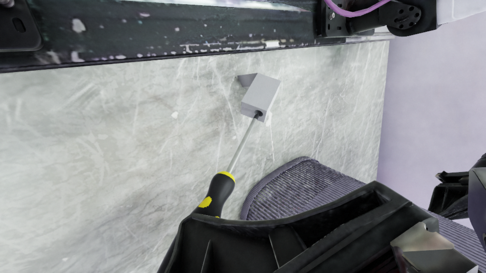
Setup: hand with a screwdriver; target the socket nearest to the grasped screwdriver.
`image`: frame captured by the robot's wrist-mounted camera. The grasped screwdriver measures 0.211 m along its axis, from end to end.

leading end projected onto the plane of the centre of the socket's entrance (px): (258, 113)
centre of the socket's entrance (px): (258, 113)
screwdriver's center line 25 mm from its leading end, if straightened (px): (250, 128)
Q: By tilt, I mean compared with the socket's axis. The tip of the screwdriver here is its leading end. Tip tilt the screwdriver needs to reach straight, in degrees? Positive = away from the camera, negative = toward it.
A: -15°
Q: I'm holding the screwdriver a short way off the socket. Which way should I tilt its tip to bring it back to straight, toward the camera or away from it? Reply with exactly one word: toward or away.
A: toward
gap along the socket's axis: 0.8 mm
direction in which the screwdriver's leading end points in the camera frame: [0.33, -0.65, 0.68]
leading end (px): (258, 113)
